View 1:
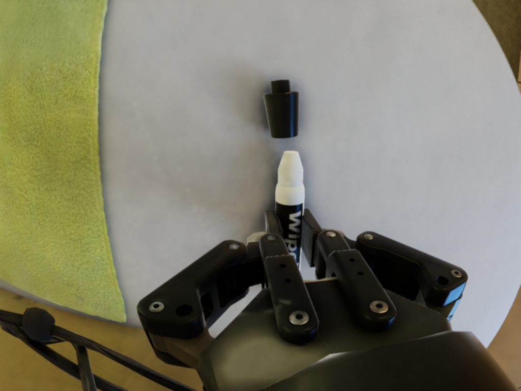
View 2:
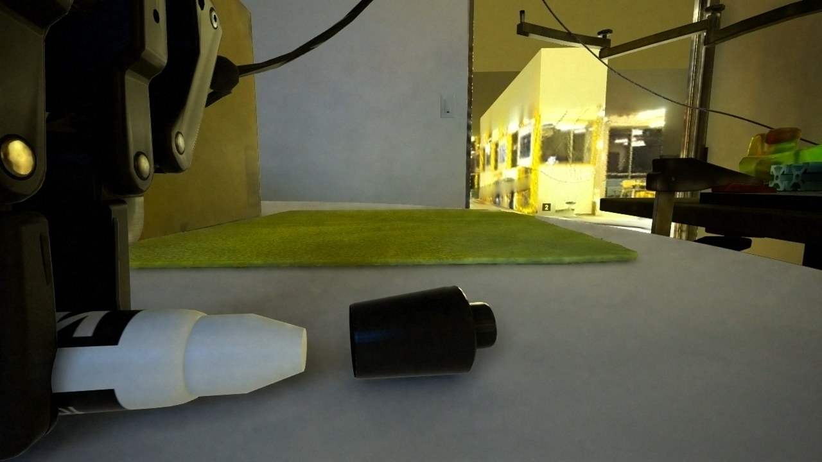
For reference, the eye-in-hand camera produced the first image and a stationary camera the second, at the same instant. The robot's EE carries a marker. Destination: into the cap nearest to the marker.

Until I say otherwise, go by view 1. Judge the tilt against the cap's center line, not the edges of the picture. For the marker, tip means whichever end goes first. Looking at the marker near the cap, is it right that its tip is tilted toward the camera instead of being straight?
No

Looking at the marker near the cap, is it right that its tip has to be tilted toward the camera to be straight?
Yes

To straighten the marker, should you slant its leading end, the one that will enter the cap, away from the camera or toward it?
toward

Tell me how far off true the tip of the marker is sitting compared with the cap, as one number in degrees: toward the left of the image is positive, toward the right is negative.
-5°

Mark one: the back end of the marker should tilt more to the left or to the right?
right

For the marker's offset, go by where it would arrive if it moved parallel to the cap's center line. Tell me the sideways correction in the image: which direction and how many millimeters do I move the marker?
Left, 3.0 mm

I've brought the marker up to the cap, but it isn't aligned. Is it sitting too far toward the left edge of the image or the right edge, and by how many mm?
The right edge, 3.0 mm

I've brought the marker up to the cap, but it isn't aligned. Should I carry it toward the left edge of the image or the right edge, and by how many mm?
The left edge, 3.0 mm
